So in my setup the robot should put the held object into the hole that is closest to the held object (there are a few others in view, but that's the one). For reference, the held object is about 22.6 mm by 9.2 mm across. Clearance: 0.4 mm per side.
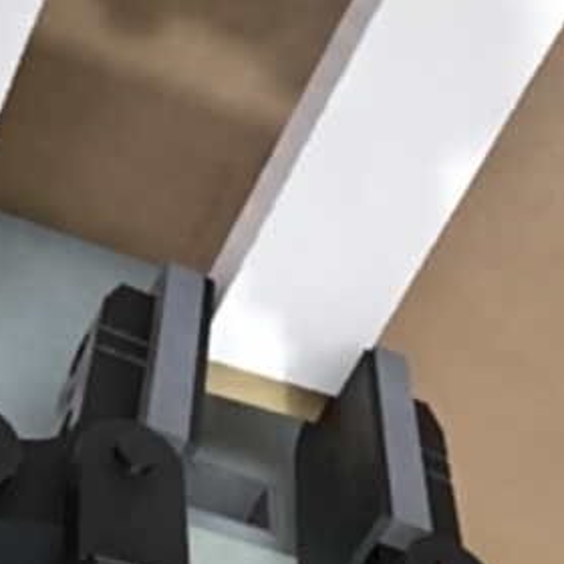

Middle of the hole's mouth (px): (194, 484)
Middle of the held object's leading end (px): (244, 393)
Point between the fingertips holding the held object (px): (255, 387)
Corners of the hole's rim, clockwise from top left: (120, 438), (267, 485), (270, 531), (116, 483)
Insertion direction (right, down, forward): [-0.40, 0.82, 0.41]
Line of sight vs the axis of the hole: 53.4 degrees
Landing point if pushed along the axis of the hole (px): (199, 479)
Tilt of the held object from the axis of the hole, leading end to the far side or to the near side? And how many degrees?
1.8 degrees to the near side
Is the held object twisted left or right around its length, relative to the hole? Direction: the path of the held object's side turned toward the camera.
Right
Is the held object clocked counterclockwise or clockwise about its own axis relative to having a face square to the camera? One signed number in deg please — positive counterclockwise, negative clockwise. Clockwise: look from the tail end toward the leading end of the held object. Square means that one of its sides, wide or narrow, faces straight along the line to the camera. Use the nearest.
+24.8
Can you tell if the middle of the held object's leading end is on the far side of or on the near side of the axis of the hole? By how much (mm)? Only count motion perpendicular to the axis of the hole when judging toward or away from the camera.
2 mm to the far side
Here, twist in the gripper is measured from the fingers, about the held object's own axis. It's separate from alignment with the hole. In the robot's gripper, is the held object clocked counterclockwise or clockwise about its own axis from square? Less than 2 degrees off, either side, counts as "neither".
Counterclockwise
